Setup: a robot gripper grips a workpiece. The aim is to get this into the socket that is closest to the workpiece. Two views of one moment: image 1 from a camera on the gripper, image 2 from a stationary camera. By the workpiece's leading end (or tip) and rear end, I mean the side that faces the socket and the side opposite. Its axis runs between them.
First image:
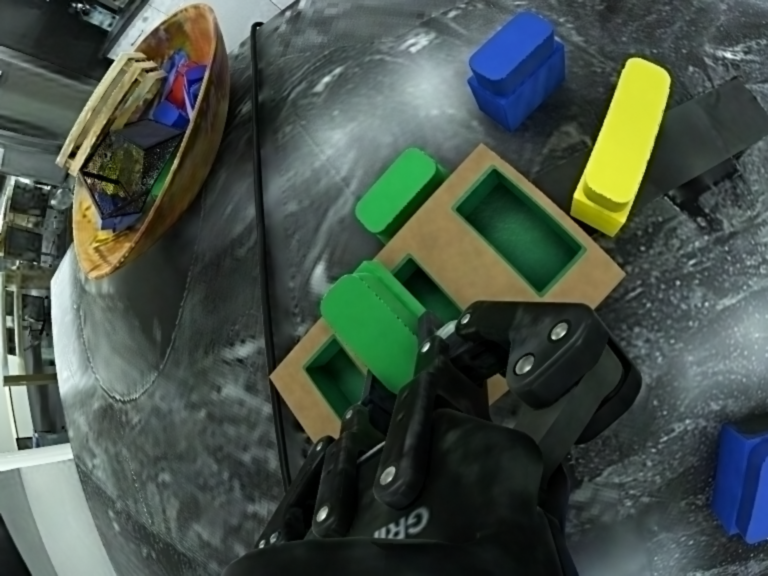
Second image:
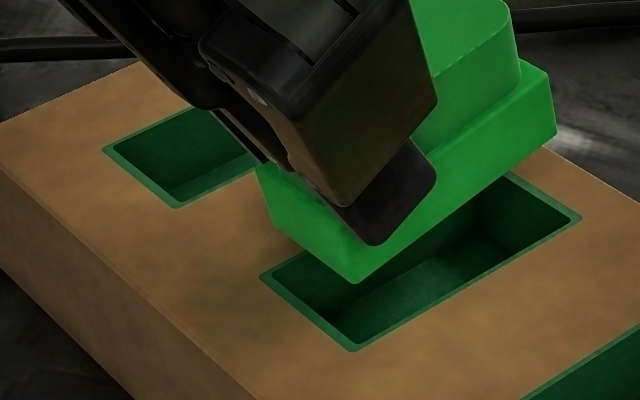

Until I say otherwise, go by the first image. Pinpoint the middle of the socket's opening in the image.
[427, 318]
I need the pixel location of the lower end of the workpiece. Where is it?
[398, 322]
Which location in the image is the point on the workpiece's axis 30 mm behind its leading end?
[379, 333]
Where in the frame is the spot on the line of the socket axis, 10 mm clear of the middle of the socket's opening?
[421, 318]
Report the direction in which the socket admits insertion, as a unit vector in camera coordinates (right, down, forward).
[0.44, 0.07, 0.90]
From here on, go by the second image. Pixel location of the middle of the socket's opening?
[422, 247]
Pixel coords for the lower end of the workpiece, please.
[415, 178]
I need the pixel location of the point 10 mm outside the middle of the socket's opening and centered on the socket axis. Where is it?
[421, 212]
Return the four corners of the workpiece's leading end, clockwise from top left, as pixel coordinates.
[271, 223], [470, 80], [560, 132], [354, 287]
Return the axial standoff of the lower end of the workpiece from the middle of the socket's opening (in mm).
10 mm
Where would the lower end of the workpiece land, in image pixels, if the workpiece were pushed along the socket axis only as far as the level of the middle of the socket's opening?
[417, 213]
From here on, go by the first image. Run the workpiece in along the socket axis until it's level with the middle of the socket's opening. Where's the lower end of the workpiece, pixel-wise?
[405, 321]
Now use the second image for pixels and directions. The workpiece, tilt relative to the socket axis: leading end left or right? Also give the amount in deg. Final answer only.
Right, 9°
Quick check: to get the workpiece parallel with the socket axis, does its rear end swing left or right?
Right
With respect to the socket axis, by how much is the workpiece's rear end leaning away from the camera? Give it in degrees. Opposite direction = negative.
-6
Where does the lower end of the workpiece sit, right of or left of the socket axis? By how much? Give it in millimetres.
Left, 1 mm
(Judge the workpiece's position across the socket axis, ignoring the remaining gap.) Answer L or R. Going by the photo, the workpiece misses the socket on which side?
L
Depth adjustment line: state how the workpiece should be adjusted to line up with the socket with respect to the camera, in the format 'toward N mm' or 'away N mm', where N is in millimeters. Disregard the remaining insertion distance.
toward 13 mm
